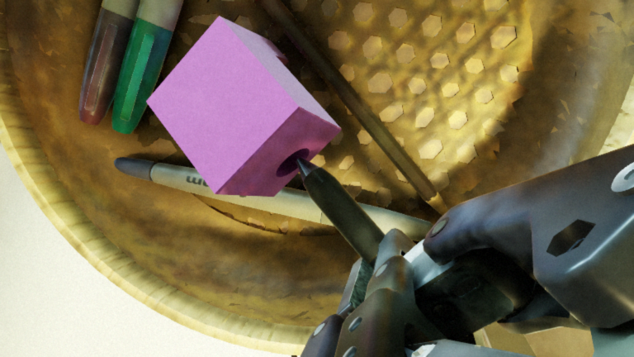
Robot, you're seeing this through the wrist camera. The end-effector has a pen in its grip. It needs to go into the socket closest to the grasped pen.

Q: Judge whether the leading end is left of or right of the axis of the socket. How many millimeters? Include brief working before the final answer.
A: Leading end at [298, 159], socket at [292, 162]
Gap along the axis ≈ 0.3 mm
Pushed straight in, it lands at [297, 158]
Its miss has a component of 6.7 px right
Scale that way ≈ 2.79 px/mm
Offset = 6.7 / 2.79 = 2.4 mm
Answer: 2.4 mm right
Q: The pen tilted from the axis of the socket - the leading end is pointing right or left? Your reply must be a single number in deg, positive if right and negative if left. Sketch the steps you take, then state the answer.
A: Leading end at [298, 159]
30 mm back along its center line: [352, 222]
If it were straight, that would be at [352, 222]
The difference has a component of 0.6 px right
At about 2.95 px/mm, that's 0.6 / 2.95 = 0.2 mm
Its tail end leans asin(0.2 / 30) = 0° that way
Answer: 0
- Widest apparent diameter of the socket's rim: 42 px
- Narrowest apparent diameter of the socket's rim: 14 px
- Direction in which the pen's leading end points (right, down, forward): [-0.62, -0.73, 0.29]
